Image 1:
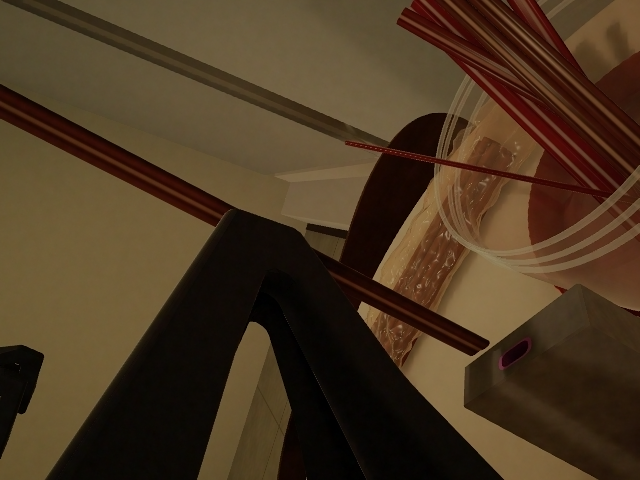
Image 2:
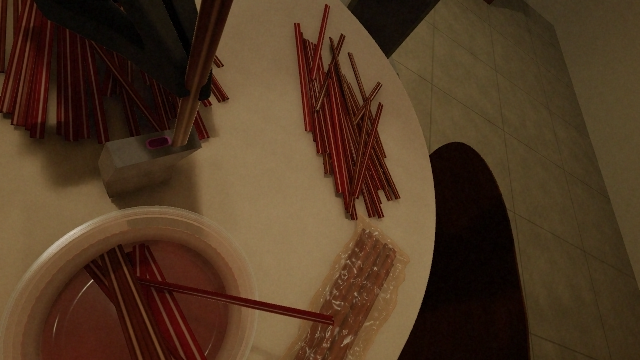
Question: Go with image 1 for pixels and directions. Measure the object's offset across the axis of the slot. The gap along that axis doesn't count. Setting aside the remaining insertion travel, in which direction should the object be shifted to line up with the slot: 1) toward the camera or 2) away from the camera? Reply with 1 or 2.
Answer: 1

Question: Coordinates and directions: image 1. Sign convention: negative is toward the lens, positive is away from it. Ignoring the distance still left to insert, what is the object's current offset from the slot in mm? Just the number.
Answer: 7

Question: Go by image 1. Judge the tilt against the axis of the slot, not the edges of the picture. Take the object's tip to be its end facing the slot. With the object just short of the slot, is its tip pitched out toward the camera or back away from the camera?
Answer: Back away from the camera

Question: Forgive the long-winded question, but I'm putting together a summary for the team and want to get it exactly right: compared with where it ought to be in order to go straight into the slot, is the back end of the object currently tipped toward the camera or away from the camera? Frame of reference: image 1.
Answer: Toward

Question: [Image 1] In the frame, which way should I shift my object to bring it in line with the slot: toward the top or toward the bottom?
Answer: top

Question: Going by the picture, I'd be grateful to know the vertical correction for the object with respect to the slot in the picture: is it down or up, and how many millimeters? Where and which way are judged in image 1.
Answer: Up, 3 mm
